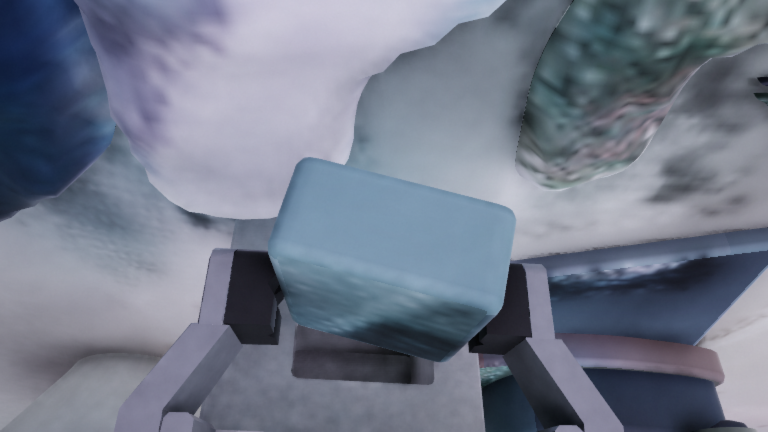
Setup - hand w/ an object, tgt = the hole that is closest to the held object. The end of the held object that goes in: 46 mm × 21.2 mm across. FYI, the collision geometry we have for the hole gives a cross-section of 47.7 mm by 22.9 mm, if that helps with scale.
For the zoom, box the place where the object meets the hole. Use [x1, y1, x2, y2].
[210, 22, 620, 432]
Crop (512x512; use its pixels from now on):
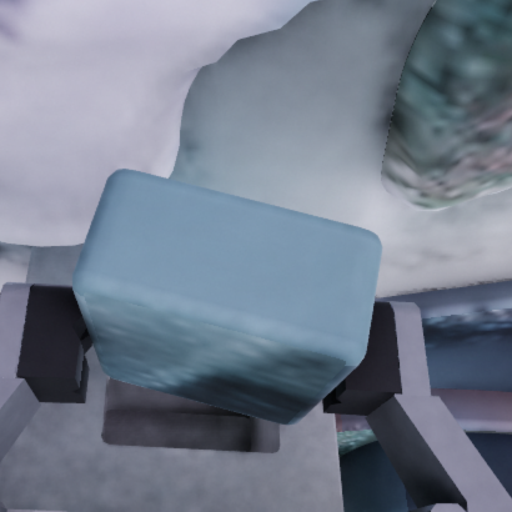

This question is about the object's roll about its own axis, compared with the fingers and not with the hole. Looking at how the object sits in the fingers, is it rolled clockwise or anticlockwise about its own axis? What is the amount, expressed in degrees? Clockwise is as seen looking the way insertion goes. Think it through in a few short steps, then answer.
Across its leading end, its midline runs from [119, 335] to [300, 383]
Square in the fingers, that would run from [115, 355] to [302, 363]
So it's rolled about 13° clockwise
So: 13° clockwise

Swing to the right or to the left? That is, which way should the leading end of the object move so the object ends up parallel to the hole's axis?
left

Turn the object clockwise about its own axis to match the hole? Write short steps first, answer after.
Across its leading end, its midline runs from [119, 335] to [300, 383]
Matched to the hole, that would run from [115, 356] to [302, 362]
So it's rolled about 13° clockwise
So: no

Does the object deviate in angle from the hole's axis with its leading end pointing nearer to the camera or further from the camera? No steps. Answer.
further

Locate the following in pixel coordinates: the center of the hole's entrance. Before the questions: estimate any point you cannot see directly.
[192, 406]

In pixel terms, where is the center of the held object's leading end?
[209, 359]

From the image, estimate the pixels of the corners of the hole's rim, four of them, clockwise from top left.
[108, 361], [276, 373], [280, 453], [100, 444]

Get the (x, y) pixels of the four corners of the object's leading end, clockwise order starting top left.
[132, 295], [308, 341], [291, 427], [105, 377]

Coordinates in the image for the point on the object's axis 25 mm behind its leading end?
[215, 327]

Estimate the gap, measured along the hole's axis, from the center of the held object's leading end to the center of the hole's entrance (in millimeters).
32.4

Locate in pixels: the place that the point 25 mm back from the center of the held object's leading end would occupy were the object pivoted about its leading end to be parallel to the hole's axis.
[227, 309]

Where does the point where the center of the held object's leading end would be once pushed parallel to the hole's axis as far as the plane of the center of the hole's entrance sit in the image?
[191, 407]
